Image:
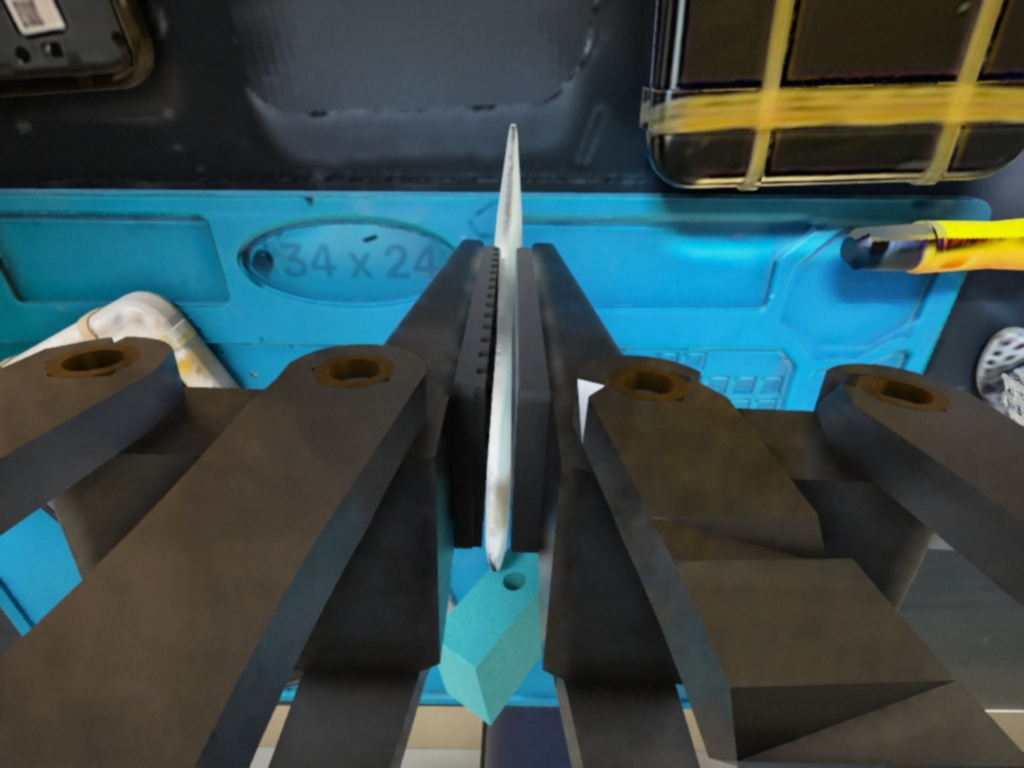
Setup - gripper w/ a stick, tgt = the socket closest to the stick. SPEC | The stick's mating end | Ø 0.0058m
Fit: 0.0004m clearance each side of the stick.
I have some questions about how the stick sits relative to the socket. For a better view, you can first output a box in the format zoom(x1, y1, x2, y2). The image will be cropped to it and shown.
zoom(430, 500, 550, 620)
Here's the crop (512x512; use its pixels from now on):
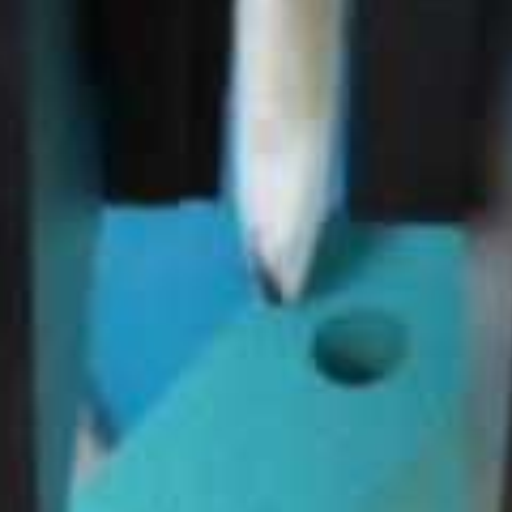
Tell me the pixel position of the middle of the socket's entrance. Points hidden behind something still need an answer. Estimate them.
(359, 345)
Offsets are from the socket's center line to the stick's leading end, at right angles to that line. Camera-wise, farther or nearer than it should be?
Farther
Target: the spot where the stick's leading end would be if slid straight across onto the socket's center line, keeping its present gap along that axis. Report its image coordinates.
(353, 314)
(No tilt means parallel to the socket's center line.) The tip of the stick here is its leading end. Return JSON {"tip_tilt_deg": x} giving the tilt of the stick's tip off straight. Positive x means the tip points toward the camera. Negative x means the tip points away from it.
{"tip_tilt_deg": -4}
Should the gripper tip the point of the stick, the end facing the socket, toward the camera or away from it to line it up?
Toward the camera
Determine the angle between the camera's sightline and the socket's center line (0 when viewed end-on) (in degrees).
39 degrees
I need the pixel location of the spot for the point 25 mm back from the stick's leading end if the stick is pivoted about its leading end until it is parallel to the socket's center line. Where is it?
(222, 32)
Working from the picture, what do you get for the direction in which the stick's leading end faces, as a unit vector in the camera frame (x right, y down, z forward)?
[-0.04, 0.82, 0.57]
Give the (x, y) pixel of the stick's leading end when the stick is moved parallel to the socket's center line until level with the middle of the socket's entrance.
(283, 327)
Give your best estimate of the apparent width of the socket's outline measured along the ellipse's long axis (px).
98 px
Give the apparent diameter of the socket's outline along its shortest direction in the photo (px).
79 px
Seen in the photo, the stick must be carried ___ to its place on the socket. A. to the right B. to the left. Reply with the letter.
A
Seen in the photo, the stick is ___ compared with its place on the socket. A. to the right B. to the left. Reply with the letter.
B
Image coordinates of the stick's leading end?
(276, 296)
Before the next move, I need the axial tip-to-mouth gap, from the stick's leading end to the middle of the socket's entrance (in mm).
3 mm
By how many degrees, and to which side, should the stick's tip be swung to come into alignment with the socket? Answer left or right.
9 degrees, right
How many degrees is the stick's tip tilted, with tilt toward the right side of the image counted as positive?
-9°
